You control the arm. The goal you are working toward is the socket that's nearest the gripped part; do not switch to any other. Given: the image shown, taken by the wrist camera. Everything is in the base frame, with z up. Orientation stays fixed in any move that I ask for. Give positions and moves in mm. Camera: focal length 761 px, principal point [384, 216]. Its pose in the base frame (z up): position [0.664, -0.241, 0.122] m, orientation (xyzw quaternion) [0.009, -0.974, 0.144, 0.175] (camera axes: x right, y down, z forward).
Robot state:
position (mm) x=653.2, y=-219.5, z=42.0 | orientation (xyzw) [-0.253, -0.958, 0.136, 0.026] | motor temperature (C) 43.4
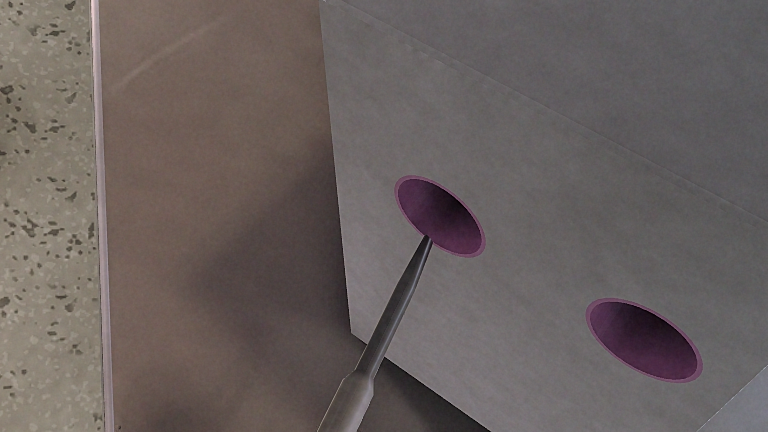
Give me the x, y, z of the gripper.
x=653.2, y=-219.5, z=42.0
